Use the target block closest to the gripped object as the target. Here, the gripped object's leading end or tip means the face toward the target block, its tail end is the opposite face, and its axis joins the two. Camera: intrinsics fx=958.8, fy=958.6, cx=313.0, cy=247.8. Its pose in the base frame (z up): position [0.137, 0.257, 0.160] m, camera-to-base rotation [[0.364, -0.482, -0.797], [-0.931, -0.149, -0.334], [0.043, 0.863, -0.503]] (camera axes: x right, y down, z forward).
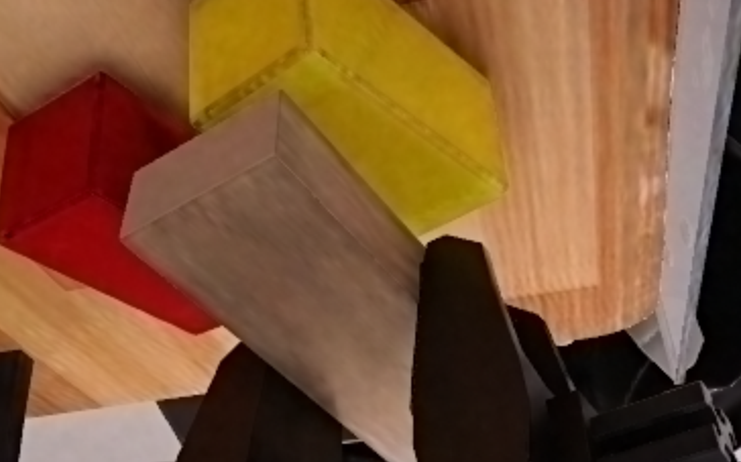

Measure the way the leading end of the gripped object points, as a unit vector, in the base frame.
[-0.19, -0.15, -0.97]
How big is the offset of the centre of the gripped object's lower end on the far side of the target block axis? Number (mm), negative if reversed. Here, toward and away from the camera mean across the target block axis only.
4.0
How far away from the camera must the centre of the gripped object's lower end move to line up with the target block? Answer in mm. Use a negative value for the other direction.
-4.0
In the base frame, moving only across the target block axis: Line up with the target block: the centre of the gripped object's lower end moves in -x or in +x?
+x
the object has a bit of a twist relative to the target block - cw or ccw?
cw
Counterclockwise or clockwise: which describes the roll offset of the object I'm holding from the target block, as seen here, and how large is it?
Clockwise, 6°.
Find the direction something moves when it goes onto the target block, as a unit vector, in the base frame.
[0.00, 0.00, -1.00]
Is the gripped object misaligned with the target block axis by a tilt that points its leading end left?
no
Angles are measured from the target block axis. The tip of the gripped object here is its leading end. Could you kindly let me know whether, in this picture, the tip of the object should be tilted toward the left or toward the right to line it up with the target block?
The tip should be tilted toward the left.
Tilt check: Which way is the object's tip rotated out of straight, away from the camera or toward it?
The tip is rotated 14° away from the camera.
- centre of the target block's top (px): [360, 164]
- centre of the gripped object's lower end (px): [371, 295]
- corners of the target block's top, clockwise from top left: [184, 127], [307, 47], [514, 197], [399, 249]
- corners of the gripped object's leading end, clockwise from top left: [133, 170], [280, 84], [559, 394], [433, 438]
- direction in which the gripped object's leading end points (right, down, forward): [0.02, -0.72, 0.69]
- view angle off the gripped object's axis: 49°
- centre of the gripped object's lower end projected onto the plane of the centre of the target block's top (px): [361, 177]
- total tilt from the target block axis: 14°
